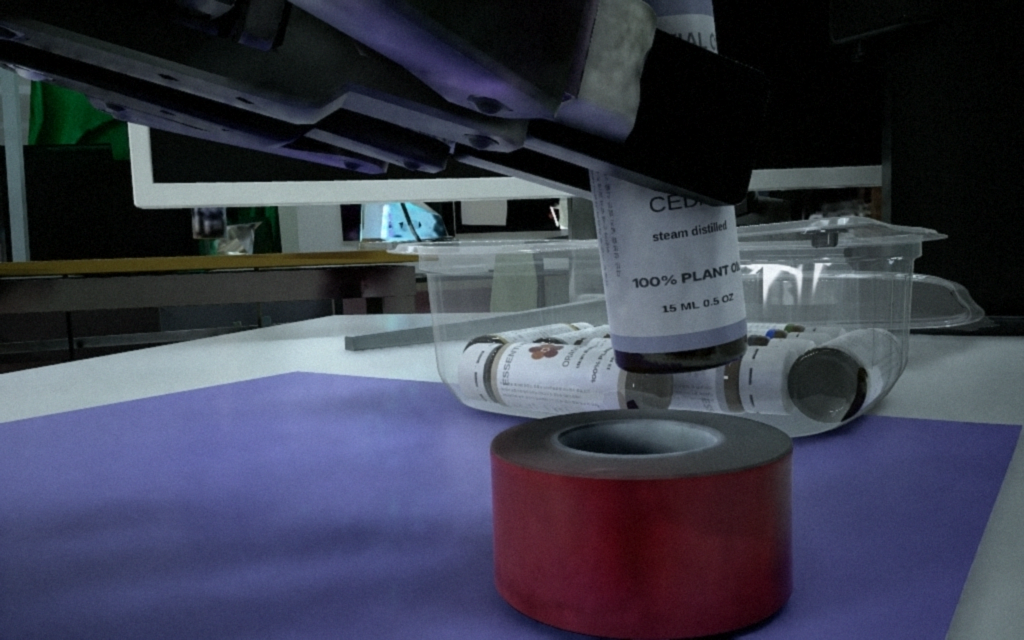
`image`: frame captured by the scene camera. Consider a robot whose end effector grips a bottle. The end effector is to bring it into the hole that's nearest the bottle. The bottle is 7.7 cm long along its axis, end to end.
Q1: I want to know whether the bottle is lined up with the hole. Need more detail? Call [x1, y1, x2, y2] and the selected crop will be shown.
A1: [470, 60, 930, 520]
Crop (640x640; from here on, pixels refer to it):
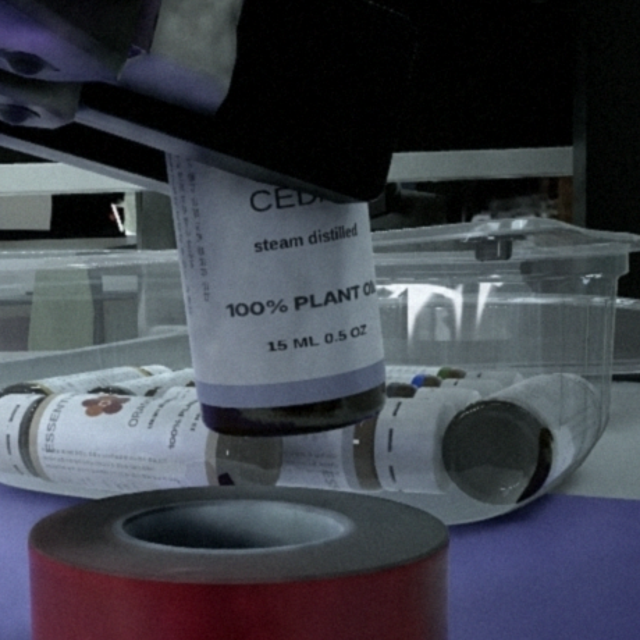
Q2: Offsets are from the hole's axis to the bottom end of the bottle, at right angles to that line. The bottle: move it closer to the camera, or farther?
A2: Closer
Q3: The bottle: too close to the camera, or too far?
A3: Too far
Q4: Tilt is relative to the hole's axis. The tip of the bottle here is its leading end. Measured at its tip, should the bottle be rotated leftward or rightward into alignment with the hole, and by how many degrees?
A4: Leftward, 6°
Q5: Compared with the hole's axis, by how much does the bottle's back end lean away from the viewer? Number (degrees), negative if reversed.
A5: -5
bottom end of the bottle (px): (293, 417)
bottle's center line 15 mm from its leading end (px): (279, 301)
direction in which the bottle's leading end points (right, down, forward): [0.15, 0.98, 0.14]
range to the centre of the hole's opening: 14.8 cm
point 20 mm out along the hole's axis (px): (227, 364)
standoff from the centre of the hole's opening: 12.6 mm
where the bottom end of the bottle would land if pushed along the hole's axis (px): (295, 515)
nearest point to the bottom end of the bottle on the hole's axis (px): (229, 424)
